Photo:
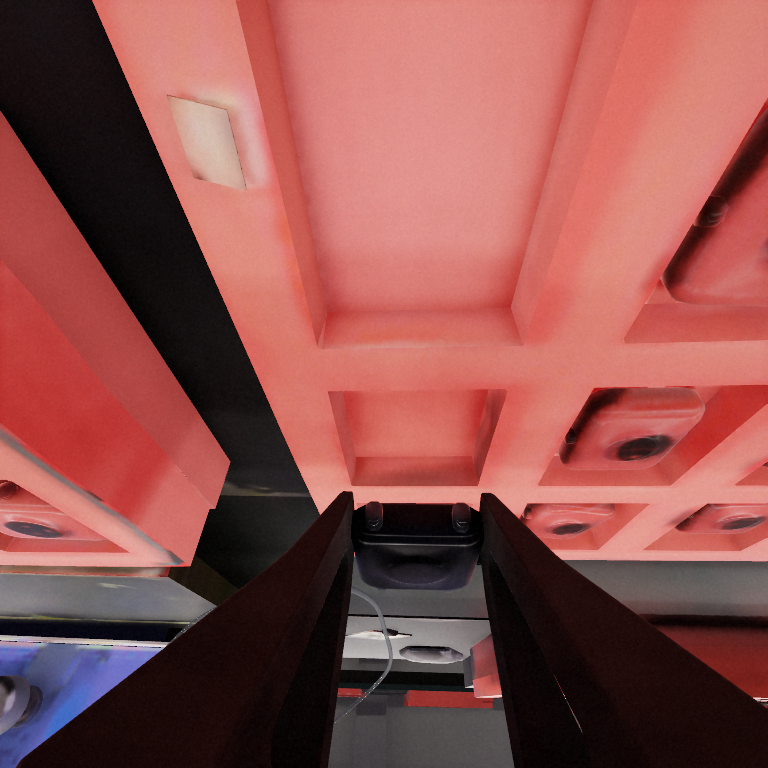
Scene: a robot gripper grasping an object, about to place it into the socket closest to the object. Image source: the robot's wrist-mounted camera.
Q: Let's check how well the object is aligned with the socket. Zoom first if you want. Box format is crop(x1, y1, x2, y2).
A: crop(300, 300, 610, 610)
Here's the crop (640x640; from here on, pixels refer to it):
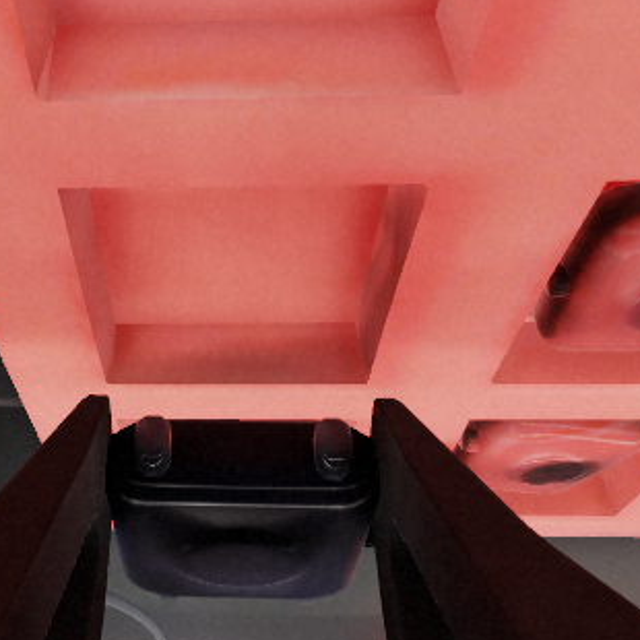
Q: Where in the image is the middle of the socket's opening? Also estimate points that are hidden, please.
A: x=237, y=302
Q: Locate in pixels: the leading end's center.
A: x=238, y=487
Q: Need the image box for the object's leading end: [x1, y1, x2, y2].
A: [102, 413, 383, 546]
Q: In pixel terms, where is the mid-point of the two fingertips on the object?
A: x=239, y=433
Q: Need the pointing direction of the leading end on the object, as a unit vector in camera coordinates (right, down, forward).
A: [0.04, -0.72, 0.70]
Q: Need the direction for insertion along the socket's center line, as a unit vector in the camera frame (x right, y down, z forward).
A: [0.02, -0.78, 0.63]
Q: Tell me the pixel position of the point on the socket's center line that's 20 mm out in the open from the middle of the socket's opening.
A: x=240, y=425
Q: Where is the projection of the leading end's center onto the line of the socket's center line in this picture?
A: x=242, y=478
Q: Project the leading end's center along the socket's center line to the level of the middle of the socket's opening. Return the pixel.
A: x=234, y=314
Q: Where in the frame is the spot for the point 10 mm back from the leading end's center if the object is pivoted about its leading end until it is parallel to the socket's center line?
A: x=240, y=564
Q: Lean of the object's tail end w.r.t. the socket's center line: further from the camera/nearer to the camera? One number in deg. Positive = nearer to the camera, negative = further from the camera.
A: 6
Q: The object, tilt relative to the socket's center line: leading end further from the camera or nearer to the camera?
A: further
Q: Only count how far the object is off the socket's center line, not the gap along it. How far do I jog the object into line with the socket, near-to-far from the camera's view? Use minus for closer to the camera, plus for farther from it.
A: -3.8 mm
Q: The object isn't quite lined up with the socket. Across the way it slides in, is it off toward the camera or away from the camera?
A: away
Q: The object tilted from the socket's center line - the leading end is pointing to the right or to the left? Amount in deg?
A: 0°
